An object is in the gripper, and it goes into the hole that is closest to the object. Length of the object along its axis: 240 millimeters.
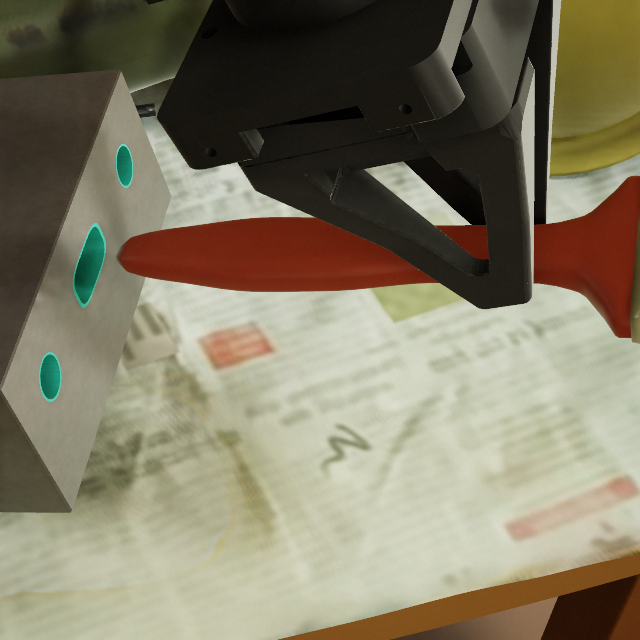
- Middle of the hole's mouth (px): (89, 264)
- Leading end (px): (119, 254)
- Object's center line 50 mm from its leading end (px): (292, 254)
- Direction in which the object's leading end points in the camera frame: [-0.96, -0.01, 0.29]
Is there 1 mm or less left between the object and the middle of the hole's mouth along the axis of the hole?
No
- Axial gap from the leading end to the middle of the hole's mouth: 7.9 mm
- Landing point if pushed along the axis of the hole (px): (93, 255)
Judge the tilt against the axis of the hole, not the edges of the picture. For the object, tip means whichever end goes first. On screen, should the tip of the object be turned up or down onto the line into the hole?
down
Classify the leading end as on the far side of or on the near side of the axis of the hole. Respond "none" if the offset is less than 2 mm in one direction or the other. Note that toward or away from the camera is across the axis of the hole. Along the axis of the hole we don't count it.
Far side
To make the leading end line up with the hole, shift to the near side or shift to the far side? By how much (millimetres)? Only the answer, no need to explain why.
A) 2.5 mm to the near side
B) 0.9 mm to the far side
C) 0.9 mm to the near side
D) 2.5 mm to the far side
A
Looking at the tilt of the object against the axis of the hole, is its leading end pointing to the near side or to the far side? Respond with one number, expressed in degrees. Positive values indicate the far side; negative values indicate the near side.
1
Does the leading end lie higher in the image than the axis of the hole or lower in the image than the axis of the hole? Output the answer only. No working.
Higher
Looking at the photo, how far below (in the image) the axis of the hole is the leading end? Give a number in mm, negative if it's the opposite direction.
-2.5
